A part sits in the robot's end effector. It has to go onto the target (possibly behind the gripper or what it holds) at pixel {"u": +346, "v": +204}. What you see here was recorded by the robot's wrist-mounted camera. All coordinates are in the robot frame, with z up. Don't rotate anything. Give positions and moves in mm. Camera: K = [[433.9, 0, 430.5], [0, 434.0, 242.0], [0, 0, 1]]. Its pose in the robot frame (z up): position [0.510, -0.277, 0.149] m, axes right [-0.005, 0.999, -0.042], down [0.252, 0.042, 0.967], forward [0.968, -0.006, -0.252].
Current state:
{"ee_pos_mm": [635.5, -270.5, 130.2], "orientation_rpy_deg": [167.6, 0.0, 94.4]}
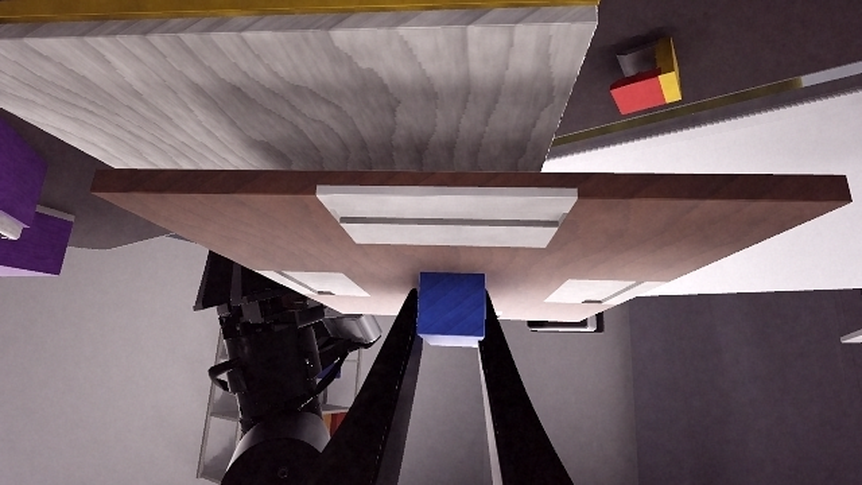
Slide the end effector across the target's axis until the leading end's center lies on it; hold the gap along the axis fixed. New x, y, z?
[630.5, -303.2, 130.2]
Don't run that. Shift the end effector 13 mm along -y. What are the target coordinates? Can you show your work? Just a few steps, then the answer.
Now at [635.5, -270.5, 130.2]
Move by [0.0, -13.0, 0.0]
x: 635.5 + 0.0 = 635.5
y: -270.5 - 13.0 = -283.5
z: 130.2 + 0.0 = 130.2
=> [635.5, -283.5, 130.2]
